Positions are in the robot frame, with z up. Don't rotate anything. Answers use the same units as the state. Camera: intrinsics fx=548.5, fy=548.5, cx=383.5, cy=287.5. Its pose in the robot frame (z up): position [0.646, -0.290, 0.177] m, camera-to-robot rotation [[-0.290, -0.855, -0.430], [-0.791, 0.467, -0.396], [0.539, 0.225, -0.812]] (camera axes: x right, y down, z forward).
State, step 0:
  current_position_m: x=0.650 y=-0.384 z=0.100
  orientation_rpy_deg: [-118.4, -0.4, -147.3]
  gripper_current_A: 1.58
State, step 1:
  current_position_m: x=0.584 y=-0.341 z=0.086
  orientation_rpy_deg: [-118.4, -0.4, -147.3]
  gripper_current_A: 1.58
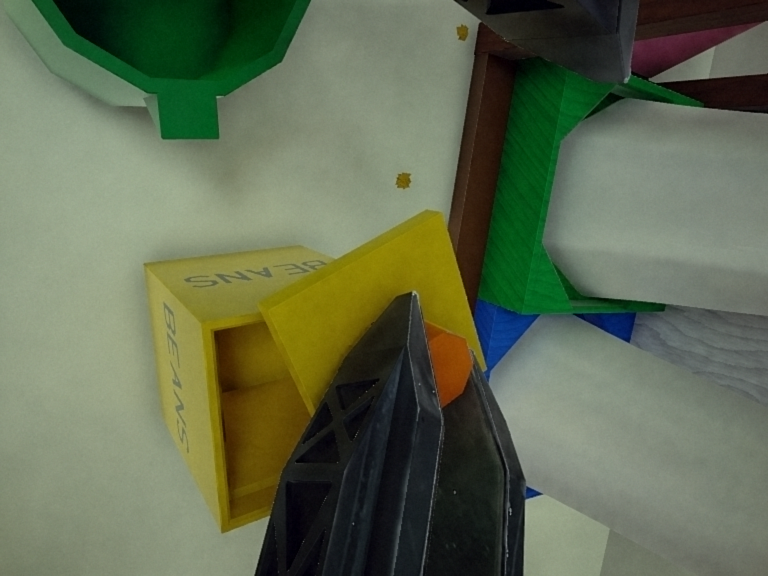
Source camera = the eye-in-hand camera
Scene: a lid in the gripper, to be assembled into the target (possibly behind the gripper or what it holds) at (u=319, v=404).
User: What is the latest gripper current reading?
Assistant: 1.58 A

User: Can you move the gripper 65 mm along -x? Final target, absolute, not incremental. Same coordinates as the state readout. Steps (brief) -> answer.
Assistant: Now at x=0.584 y=-0.341 z=0.086
Move by x=-0.065 y=0.000 z=0.000
x: 0.584 - 0.065 = 0.519
y: -0.341 + 0.000 = -0.341
z: 0.086 + 0.000 = 0.086
Answer: x=0.519 y=-0.341 z=0.086
